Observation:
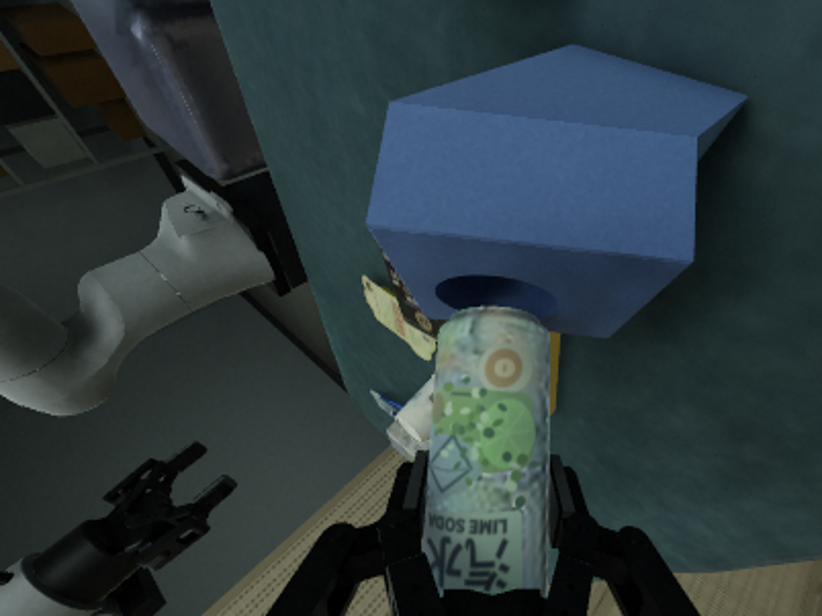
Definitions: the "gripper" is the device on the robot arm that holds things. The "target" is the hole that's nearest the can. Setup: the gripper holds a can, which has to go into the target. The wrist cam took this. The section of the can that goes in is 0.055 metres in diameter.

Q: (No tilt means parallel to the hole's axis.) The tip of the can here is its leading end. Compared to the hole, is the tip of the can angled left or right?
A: Left.
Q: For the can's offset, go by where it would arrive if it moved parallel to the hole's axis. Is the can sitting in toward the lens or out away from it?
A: out
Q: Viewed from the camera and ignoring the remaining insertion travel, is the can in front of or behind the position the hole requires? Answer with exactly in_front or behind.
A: behind
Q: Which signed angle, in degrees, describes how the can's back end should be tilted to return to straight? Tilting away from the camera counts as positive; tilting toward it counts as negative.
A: +2°
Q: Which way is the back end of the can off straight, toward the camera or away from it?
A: Toward the camera, by 2°.
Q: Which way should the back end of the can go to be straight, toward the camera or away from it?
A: Away from the camera, by 2°.
